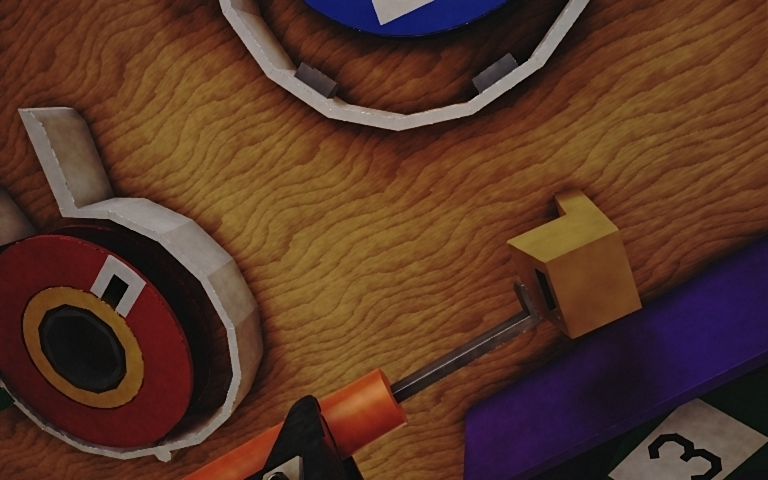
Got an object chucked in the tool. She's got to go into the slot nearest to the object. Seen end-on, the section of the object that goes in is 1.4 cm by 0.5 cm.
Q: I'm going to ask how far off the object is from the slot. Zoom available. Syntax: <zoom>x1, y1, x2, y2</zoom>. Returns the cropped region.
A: <zoom>340, 140, 620, 420</zoom>
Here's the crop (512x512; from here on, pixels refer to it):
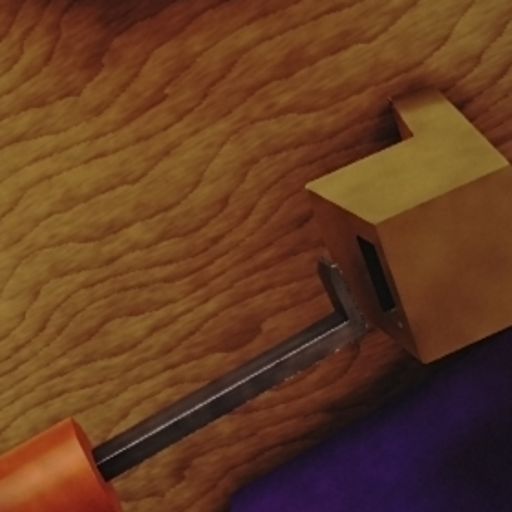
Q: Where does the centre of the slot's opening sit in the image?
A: (378, 280)
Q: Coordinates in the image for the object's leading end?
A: (347, 293)
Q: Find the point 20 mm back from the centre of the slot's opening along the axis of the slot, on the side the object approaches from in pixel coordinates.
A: (267, 330)
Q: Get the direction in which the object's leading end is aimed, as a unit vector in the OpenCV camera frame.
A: [0.87, -0.48, 0.04]
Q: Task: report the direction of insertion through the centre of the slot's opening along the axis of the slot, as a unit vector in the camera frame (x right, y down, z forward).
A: [0.91, -0.40, 0.02]
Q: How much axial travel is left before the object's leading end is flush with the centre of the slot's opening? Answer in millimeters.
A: 5 mm
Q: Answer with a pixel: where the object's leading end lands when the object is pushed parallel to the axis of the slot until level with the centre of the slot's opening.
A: (375, 281)
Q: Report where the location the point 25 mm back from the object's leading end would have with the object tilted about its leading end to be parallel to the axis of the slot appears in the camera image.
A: (210, 354)
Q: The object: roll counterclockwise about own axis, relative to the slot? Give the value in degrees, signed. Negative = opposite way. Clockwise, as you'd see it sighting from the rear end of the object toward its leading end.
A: -1
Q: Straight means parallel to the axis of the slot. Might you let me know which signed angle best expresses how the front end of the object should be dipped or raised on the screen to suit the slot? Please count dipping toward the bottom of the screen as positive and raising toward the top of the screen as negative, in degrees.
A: +5°
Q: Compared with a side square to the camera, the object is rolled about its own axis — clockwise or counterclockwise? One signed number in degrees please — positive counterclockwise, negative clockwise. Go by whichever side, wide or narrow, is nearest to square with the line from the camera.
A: -30
